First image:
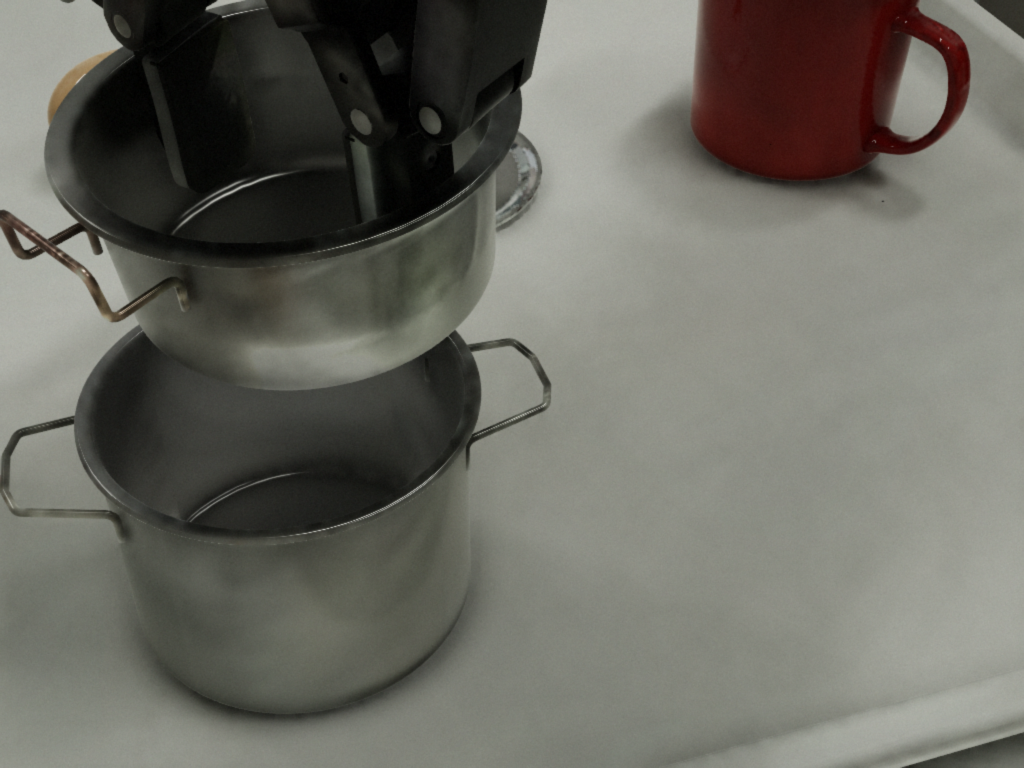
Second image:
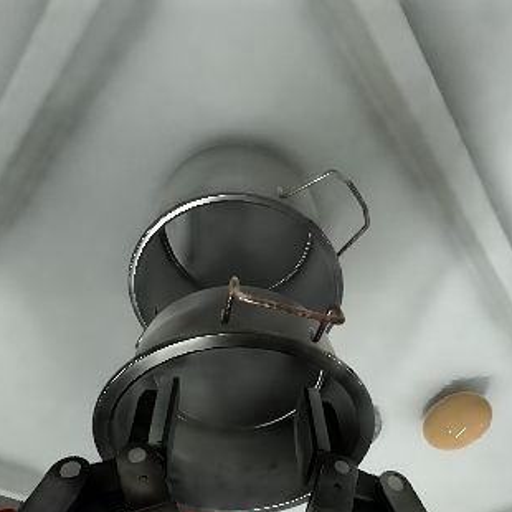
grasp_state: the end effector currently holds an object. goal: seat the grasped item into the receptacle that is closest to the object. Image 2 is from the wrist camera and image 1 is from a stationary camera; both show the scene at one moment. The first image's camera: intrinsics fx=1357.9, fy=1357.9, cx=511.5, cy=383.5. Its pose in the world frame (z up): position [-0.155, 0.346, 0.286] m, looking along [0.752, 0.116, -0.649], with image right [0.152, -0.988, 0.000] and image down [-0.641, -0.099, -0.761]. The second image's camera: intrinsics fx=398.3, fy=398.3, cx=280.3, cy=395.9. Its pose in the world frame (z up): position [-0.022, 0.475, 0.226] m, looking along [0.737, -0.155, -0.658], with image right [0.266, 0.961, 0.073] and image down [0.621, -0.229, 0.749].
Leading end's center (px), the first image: (315, 271)
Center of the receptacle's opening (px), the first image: (280, 392)
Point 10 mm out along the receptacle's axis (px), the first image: (275, 360)
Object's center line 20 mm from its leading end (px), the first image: (302, 203)
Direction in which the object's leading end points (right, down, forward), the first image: [0.05, 0.71, 0.70]
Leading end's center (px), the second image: (238, 368)
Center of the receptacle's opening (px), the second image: (238, 302)
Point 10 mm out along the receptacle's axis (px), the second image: (239, 316)
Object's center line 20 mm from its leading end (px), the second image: (238, 399)
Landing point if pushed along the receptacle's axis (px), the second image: (238, 333)
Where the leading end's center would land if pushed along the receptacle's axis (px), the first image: (325, 351)

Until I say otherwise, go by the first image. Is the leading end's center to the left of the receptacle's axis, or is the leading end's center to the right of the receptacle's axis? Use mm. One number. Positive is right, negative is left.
12.0

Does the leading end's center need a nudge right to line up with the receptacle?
No

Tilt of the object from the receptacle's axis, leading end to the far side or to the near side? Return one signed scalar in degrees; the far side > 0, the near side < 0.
4

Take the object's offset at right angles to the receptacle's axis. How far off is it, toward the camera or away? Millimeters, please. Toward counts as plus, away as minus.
-13.6 mm

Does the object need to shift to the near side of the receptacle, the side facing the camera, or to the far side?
near

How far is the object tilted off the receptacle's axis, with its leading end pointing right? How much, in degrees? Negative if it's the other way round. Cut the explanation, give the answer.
4

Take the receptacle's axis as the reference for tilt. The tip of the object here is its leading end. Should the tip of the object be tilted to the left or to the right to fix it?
The tip should be tilted to the left.

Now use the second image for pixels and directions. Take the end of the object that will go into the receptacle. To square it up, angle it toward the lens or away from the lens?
Toward the lens

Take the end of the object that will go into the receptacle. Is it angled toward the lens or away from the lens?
Away from the lens
